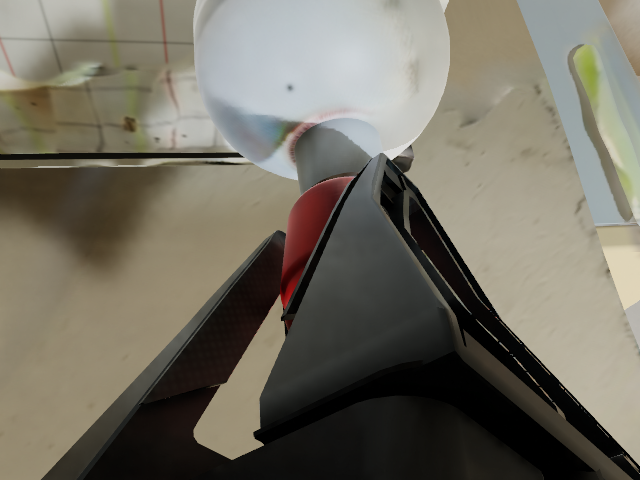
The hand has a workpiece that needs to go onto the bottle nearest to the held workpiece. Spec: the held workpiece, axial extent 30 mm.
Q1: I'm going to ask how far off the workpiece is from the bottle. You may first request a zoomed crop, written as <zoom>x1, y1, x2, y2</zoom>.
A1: <zoom>220, 110, 440, 330</zoom>
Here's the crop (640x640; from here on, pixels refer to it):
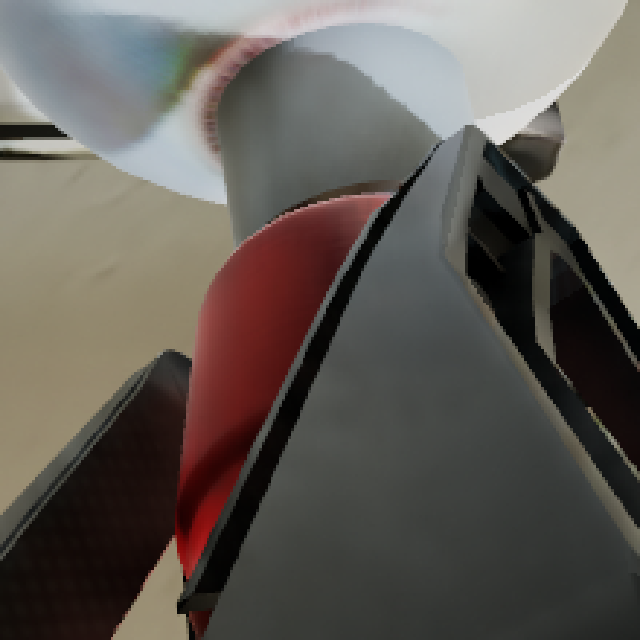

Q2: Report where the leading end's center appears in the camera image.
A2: (379, 332)

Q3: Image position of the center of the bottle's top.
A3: (370, 260)

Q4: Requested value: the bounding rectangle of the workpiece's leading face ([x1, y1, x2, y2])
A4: [198, 183, 562, 461]

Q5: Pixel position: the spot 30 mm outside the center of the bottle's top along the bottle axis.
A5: (432, 591)

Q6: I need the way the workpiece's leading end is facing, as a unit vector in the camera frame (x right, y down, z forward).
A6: [0.03, -0.67, 0.74]

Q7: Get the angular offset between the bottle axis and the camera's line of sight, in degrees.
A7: 58

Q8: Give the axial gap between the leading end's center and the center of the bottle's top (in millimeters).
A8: 11.2

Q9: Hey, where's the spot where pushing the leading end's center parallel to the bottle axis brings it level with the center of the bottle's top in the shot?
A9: (357, 213)

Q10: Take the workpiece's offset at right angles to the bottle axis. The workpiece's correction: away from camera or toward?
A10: Away from the camera.

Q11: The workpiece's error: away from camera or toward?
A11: Toward the camera.

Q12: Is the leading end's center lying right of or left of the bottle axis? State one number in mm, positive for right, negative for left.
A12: -0.3

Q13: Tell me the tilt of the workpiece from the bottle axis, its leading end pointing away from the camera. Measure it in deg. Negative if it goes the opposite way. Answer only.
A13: +20

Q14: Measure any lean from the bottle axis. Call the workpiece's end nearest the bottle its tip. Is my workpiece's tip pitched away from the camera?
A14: Yes.

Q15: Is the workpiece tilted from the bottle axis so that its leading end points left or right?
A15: right

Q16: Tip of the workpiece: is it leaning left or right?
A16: Right.
